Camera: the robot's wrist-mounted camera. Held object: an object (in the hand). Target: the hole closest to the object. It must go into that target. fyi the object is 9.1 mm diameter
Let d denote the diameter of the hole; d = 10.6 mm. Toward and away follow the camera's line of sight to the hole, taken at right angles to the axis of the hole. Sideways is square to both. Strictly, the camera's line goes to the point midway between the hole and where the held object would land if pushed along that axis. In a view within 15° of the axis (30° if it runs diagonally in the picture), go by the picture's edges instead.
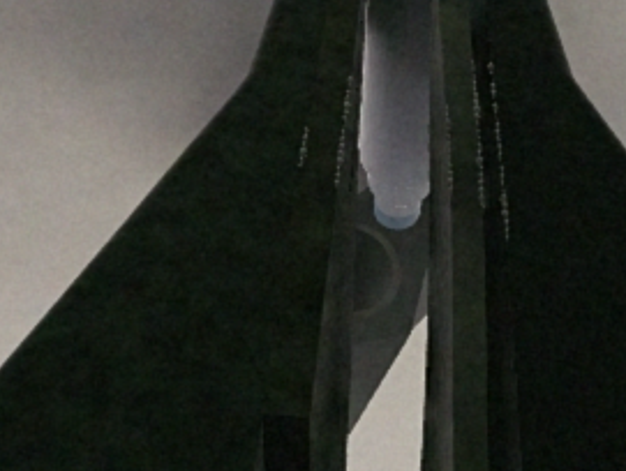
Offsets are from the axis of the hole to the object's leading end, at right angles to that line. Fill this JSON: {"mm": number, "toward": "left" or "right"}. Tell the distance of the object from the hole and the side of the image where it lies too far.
{"mm": 2.6, "toward": "right"}
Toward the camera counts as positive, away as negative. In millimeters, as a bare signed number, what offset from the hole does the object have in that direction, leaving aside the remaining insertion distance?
-3.3
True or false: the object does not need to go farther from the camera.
True
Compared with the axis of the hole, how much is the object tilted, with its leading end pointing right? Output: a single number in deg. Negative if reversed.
10
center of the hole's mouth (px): [348, 268]
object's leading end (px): [394, 227]
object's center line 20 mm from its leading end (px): [404, 132]
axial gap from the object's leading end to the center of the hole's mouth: 7.6 mm
